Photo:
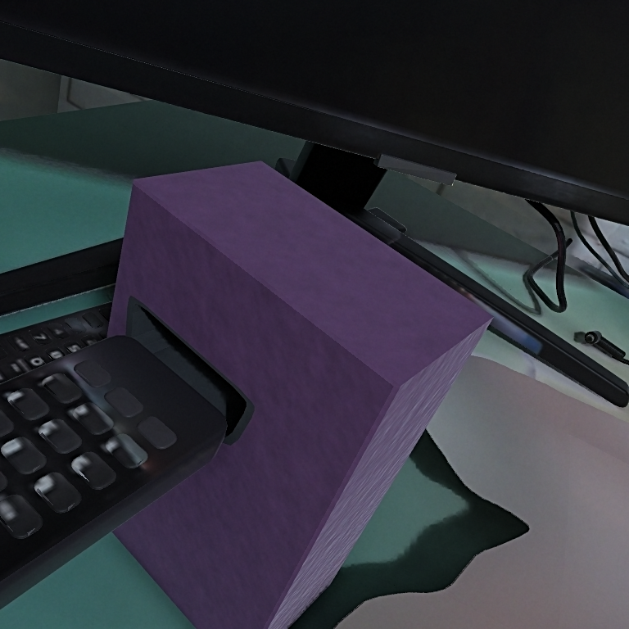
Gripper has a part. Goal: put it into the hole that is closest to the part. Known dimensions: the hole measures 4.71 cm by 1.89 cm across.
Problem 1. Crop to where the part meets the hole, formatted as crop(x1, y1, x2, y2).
crop(0, 190, 340, 530)
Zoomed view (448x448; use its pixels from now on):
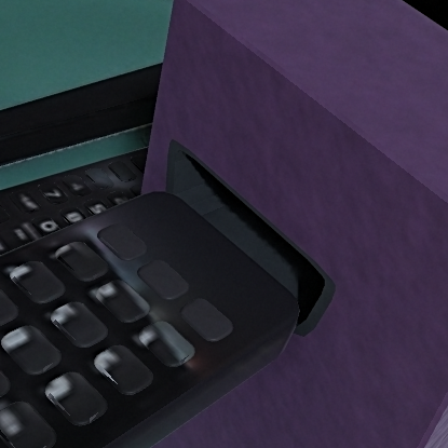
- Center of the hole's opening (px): (240, 240)
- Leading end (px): (231, 268)
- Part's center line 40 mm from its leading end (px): (60, 363)
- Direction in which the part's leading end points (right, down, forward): [0.60, -0.33, 0.73]
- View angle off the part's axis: 58°
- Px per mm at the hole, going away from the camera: 2.7
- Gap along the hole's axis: 2.4 mm
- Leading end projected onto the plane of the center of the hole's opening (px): (239, 263)
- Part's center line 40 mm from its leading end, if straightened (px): (58, 352)

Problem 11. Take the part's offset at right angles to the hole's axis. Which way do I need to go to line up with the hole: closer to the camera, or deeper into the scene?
Closer to the camera.

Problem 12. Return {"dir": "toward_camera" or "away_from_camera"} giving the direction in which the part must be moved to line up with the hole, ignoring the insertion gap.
{"dir": "toward_camera"}

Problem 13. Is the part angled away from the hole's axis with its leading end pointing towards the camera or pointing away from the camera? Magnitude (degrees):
Towards, 2°

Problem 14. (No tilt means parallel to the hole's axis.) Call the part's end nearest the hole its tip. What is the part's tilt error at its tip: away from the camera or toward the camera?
The tip is off by 2° toward the camera.

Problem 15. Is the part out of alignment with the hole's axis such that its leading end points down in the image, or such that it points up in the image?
Up

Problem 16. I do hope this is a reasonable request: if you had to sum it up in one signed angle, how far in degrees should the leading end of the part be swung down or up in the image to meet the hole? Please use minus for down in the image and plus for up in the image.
-3°

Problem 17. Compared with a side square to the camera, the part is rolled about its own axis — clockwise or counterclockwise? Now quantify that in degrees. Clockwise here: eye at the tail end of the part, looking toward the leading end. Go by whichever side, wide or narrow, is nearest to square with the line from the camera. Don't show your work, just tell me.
Counterclockwise, 33°
